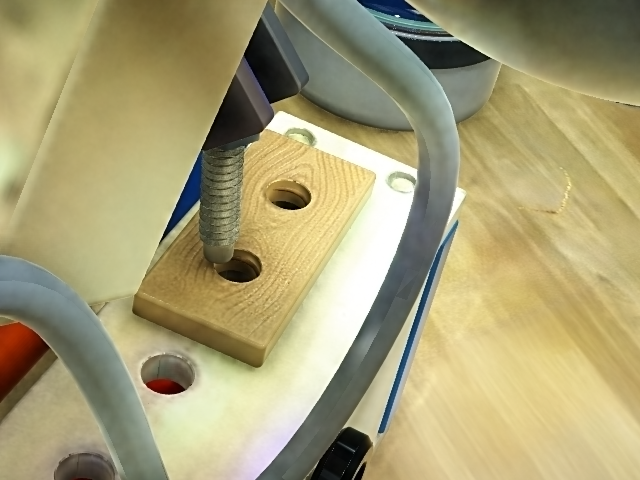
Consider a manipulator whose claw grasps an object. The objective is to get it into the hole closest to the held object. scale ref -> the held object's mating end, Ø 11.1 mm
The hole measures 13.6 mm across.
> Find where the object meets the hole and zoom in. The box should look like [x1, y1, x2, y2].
[110, 120, 310, 320]
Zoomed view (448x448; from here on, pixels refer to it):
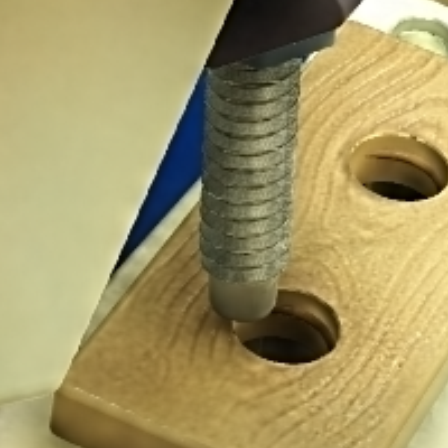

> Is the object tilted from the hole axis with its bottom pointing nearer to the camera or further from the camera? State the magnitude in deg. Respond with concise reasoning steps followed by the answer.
Bottom at (242, 304)
30 mm back along its center line: (251, 106)
If it were straight, that would be at (273, 122)
The difference has a component of 13.6 px further from the camera
At about 5.35 px/mm, that's 13.6 / 5.35 = 2.5 mm
Its back end leans asin(2.5 / 30) = 5° that way, so its bottom points nearer to the camera
Answer: 5° nearer

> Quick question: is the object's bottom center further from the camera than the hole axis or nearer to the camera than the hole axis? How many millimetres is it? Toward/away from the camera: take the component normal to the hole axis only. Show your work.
Bottom at (242, 304), hole at (286, 324)
Gap along the axis ≈ 2.9 mm
Pushed straight in, it lands at (239, 320)
Its miss has a component of 4.5 px nearer to the camera
Scale that way ≈ 5.45 px/mm
Offset = 4.5 / 5.45 = 0.8 mm
Answer: 0.8 mm nearer

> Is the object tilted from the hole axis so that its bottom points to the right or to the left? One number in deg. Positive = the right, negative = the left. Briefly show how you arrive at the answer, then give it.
Bottom at (242, 304)
30 mm back along its center line: (251, 106)
If it were straight, that would be at (273, 122)
The difference has a component of 25.1 px to the left
At about 8.42 px/mm, that's 25.1 / 8.42 = 3.0 mm
Its back end leans asin(3.0 / 30) = 6° that way, so its bottom points to the right
Answer: 6
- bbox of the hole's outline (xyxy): [232, 287, 339, 362]
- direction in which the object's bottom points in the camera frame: [-0.08, 0.79, 0.60]
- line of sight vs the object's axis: 52°
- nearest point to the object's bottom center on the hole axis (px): (289, 308)
